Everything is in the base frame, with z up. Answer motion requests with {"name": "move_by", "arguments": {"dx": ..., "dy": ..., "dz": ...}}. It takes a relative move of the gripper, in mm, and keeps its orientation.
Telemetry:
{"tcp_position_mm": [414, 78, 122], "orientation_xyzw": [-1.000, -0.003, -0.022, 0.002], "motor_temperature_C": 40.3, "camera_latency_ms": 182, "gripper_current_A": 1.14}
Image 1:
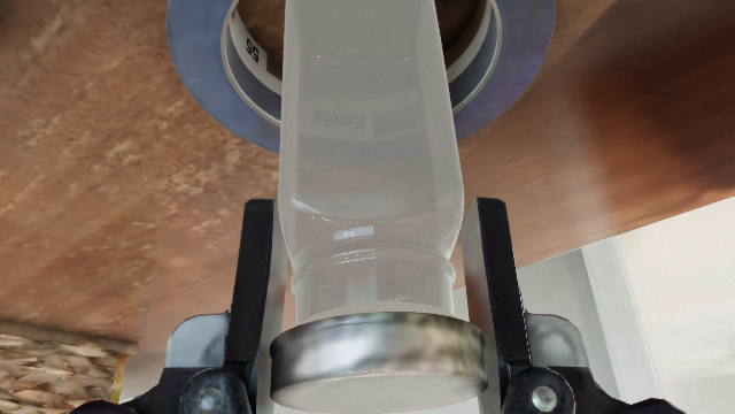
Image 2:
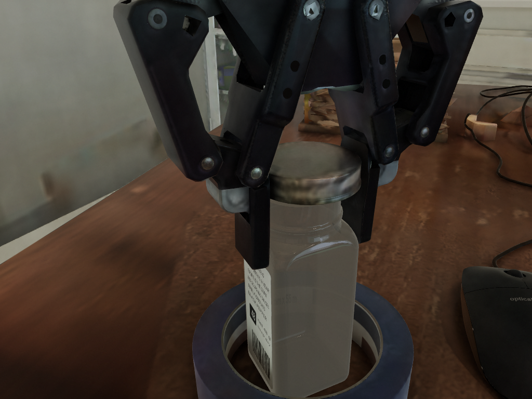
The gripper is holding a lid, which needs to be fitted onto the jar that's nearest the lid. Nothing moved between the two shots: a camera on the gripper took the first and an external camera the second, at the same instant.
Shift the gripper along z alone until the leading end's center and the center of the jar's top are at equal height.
{"name": "move_by", "arguments": {"dx": 0, "dy": 0, "dz": -5}}
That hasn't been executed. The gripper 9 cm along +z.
{"name": "move_by", "arguments": {"dx": 0, "dy": 0, "dz": 90}}
